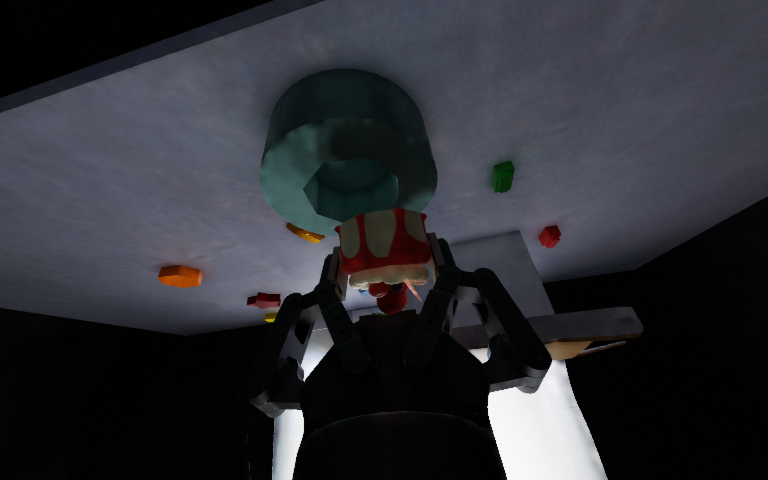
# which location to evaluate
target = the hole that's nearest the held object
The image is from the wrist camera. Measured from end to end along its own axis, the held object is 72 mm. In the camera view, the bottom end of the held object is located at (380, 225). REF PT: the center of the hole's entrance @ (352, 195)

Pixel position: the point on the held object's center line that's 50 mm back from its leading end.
(390, 292)
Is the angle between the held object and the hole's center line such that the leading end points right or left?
left
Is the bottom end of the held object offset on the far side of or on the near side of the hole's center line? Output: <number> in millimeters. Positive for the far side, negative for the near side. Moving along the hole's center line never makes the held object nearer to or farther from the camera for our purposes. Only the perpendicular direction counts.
13
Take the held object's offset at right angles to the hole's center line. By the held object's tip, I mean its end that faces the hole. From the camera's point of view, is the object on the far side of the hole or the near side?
The far side
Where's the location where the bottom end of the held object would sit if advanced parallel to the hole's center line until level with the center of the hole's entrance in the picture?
(378, 204)
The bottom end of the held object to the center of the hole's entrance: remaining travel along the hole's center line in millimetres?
19 mm
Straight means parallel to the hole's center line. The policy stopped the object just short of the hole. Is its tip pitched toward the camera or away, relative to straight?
Its tip is pitched toward the camera.
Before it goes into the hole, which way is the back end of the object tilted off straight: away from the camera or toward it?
The back end is tilted 16.4° away from the camera.
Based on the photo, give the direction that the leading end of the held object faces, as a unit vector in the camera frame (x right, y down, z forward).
[-0.14, -0.97, 0.22]
